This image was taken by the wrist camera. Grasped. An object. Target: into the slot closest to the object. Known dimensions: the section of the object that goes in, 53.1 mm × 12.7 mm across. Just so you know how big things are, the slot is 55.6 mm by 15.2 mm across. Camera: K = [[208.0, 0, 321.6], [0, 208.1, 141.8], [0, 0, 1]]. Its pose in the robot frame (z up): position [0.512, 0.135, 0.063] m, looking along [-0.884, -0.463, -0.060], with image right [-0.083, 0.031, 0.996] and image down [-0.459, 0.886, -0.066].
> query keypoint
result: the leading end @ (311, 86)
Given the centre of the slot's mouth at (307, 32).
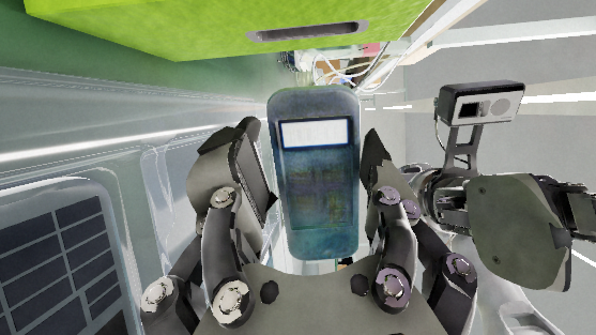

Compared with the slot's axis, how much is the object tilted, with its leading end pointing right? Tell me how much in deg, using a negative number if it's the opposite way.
0
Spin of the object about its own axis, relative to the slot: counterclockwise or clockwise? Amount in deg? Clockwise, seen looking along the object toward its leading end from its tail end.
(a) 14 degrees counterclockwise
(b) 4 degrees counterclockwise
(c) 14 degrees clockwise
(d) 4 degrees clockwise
d
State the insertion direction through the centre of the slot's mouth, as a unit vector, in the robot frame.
[0.58, -0.81, 0.00]
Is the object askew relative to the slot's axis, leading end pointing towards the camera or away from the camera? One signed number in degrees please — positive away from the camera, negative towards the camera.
-14
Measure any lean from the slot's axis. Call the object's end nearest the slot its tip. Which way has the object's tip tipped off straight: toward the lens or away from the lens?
Toward the lens, by 14°.
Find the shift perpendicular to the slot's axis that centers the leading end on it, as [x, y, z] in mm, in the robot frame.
[-2.5, -1.8, -0.3]
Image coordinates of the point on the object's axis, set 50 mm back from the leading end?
(317, 166)
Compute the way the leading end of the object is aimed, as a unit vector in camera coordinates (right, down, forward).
[-0.06, -0.93, -0.37]
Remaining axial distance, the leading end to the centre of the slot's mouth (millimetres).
29.1 mm
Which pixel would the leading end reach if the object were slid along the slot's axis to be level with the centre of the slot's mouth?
(307, 30)
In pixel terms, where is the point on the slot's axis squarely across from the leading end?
(311, 87)
